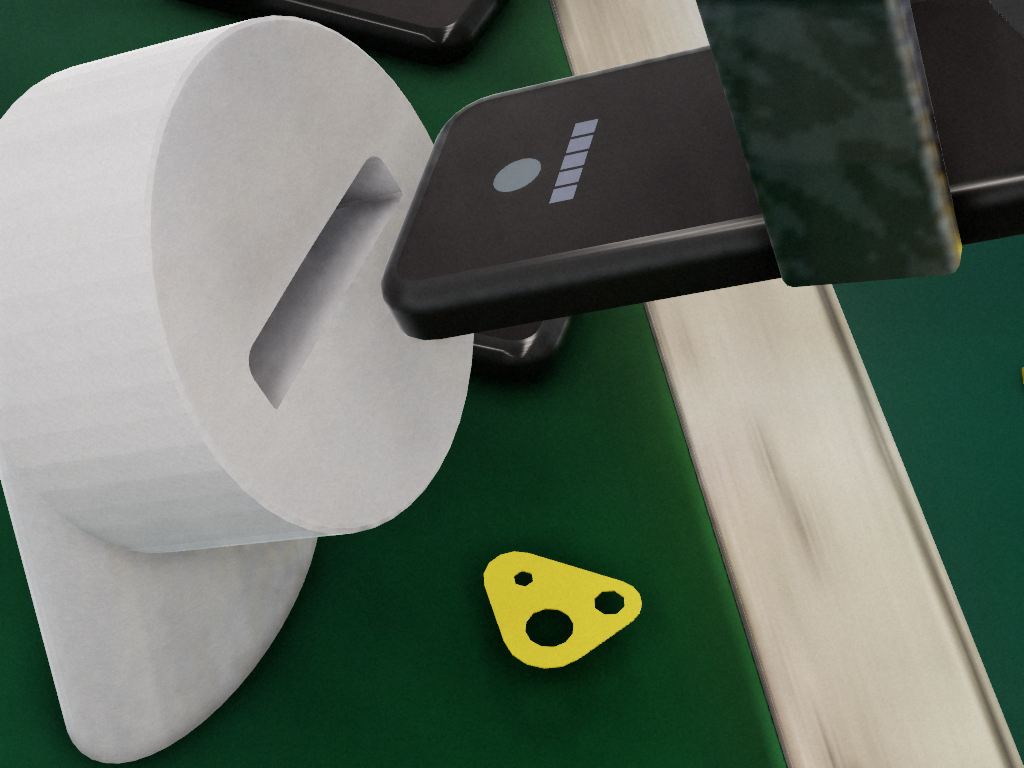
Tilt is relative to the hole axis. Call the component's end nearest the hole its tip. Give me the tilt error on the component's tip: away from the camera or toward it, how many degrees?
Toward the camera, 8°

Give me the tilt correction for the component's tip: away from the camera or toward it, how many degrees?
Away from the camera, 8°

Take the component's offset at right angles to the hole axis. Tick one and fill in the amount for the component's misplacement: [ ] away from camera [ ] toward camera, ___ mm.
Toward camera, 0.9 mm

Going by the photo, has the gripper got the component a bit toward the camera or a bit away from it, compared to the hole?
A bit toward the camera, 0.9 mm.

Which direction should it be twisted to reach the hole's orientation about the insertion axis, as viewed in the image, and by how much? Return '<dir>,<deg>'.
clockwise,2

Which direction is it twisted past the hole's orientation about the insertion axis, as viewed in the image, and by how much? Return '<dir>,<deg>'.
counterclockwise,2

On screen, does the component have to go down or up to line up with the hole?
Down
